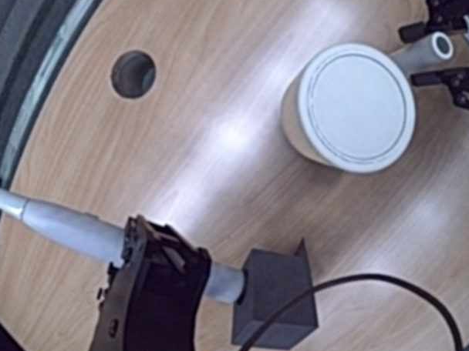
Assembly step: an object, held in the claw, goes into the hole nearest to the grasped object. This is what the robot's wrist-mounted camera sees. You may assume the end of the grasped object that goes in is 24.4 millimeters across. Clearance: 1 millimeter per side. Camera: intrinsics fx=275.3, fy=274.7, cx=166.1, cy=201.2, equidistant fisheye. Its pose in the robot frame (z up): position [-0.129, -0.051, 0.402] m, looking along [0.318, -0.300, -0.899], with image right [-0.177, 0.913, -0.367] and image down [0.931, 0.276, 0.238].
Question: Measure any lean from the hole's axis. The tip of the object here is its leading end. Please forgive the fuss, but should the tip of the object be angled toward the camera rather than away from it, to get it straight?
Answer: Yes
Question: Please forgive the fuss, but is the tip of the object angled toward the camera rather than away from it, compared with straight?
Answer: No
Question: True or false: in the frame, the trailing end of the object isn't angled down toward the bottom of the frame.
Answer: True
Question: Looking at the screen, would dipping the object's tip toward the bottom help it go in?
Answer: No
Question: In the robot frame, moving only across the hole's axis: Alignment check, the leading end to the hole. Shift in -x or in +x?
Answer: +x
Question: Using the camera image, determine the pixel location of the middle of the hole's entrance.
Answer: (242, 287)
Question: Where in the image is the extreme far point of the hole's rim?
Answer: (237, 286)
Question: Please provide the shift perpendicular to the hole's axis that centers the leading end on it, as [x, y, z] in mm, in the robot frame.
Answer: [1.9, -0.8, -3.2]
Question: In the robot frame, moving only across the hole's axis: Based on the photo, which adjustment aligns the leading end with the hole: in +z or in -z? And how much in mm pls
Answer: 3.2 mm -z
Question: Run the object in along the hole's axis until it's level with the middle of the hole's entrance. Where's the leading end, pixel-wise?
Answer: (243, 287)
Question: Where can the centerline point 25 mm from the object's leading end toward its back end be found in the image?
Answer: (202, 276)
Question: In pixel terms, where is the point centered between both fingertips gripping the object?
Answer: (131, 244)
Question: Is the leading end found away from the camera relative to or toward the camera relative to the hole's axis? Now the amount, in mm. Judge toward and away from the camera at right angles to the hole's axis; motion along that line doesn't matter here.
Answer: Can't tell exactly from this view: somewhere between 11.0 mm toward and 1.0 mm away. I'd look again from closer, or from another side.
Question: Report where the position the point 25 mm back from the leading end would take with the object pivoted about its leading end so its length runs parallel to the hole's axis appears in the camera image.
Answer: (199, 279)
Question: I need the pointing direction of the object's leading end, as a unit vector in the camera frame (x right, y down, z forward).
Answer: [0.92, 0.36, 0.15]
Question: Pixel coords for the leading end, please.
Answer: (234, 286)
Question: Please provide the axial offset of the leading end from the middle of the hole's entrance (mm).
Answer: 6.3
